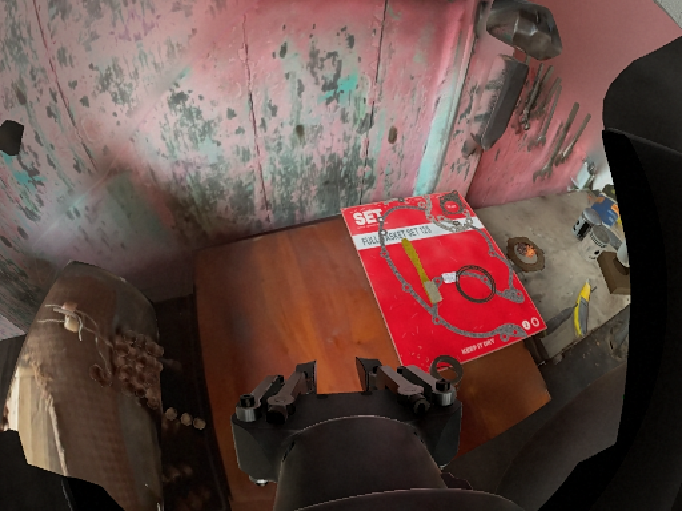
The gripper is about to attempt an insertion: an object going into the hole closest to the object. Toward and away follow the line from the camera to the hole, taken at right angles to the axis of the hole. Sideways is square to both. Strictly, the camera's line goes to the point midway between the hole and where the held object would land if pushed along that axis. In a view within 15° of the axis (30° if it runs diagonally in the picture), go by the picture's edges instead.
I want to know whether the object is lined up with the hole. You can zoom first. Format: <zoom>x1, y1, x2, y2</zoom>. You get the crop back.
<zoom>542, 200, 682, 340</zoom>
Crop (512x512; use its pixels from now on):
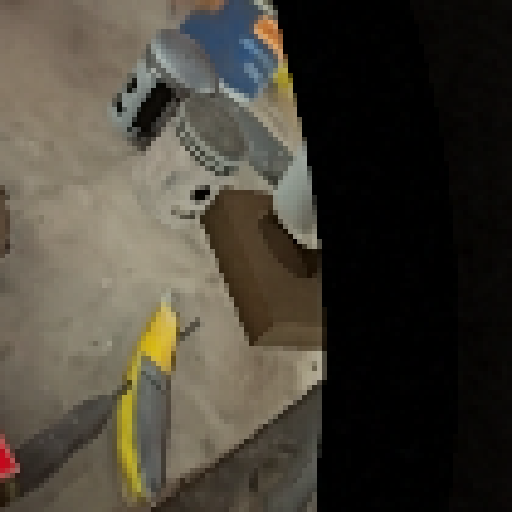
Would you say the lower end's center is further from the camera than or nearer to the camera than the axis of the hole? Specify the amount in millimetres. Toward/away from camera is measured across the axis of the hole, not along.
Hard to tell from this view: probably between 10.0 mm nearer and 18.0 mm further. A closer look or another angle would help.
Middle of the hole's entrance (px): (289, 242)
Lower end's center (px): (305, 218)
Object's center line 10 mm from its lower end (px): (312, 207)
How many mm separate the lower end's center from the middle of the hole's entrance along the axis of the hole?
Hard to tell from this far: roughly 0 to 85 mm. A closer look would settle it.
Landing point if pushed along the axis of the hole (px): (284, 241)
